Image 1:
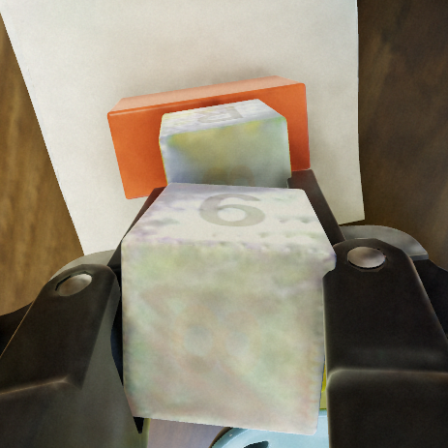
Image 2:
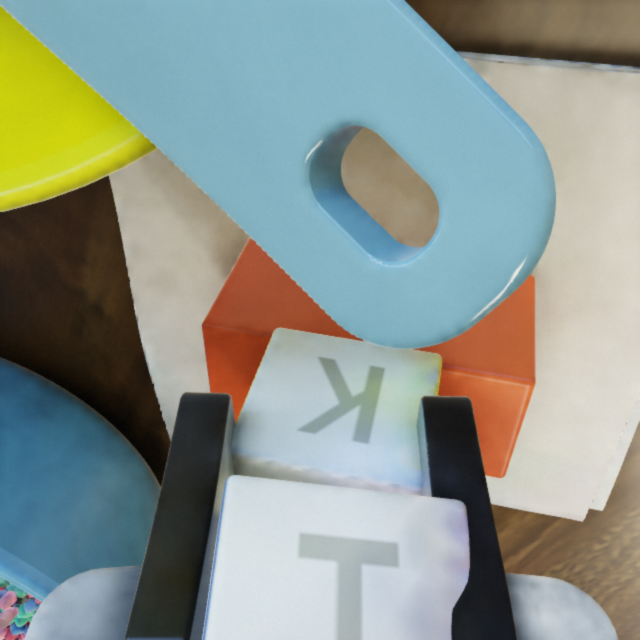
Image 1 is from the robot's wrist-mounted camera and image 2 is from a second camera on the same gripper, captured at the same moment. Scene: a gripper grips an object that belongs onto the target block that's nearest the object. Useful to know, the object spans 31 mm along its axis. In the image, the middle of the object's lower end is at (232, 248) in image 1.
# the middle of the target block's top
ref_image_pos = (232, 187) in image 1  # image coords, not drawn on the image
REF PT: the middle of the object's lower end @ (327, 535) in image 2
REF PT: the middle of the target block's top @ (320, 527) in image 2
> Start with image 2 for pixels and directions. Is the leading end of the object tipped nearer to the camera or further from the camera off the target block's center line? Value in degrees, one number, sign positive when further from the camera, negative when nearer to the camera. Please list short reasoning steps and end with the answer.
If it were straight, the object would be seen about 60° from end-on
It's seen about 66° from end-on
Its rear end leans 66 - 60 = 6° further from the camera, so its leading end points nearer to the camera
Answer: -6
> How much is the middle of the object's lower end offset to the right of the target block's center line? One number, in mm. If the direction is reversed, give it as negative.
1.2
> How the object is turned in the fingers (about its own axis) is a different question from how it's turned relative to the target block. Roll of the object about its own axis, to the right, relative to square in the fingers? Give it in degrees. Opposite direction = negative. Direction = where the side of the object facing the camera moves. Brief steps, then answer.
Across its leading end, its midline runs from (218, 523) to (432, 547)
Square in the fingers, that would run from (218, 532) to (436, 538)
So it's rolled about 11° to the right
Answer: 11
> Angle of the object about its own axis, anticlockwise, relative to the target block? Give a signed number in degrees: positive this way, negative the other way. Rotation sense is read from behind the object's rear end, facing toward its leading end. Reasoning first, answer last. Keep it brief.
Across its leading end, its midline runs from (218, 523) to (432, 547)
Matched to the target block, that would run from (218, 532) to (436, 538)
So it's rolled about 11° clockwise
Answer: -11
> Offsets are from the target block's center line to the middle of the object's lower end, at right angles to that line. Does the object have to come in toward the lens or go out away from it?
out
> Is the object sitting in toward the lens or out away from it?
in
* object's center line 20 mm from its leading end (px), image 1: (226, 300)
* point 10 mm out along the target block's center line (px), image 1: (239, 205)
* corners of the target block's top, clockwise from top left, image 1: (157, 138), (287, 116), (297, 231), (180, 253)
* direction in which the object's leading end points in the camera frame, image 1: [0.09, -0.20, 0.98]
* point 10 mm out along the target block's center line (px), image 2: (304, 587)
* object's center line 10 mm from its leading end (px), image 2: (324, 611)
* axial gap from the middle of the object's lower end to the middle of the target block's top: 7.6 mm
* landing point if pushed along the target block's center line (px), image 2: (338, 489)
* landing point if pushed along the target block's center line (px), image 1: (227, 231)
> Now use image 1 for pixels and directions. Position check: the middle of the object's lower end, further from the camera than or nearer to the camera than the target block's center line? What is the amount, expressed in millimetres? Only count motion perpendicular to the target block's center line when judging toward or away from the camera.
10.5 mm further
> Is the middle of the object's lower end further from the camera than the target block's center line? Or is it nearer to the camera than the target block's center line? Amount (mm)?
10.5 mm further
